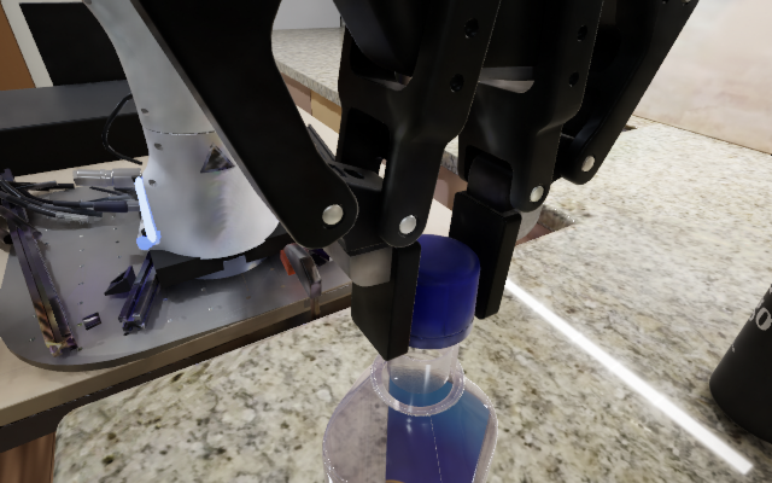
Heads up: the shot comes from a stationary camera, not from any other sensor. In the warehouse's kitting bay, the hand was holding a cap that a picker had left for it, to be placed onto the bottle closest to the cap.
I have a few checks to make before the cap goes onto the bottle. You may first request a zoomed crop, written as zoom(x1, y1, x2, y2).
zoom(350, 210, 540, 400)
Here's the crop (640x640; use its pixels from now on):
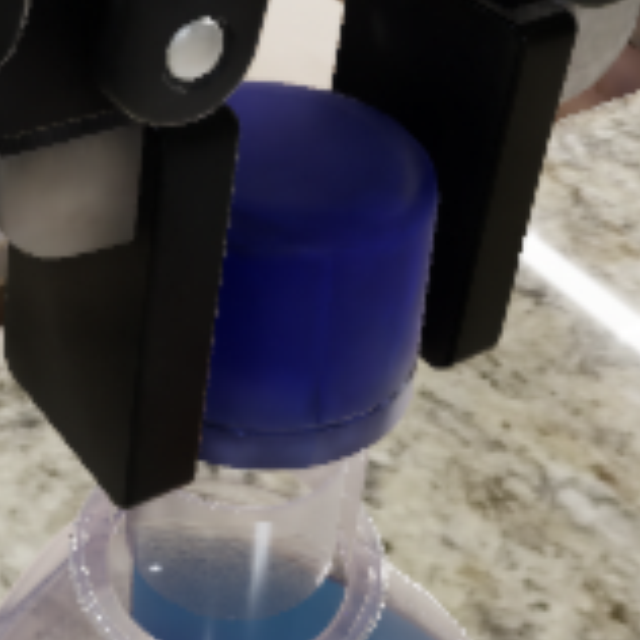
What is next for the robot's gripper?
Tilt the cap's top 6 deg nearer to the camera, pivoting on its lower end. Then guide it straight on.
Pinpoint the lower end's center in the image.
(249, 362)
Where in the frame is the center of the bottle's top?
(239, 419)
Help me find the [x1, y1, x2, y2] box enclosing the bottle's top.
[111, 331, 370, 522]
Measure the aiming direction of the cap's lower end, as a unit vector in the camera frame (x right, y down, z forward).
[-0.03, 0.89, 0.45]
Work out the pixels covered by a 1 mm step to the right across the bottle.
10.3
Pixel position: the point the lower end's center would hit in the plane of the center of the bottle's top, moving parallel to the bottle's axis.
(244, 418)
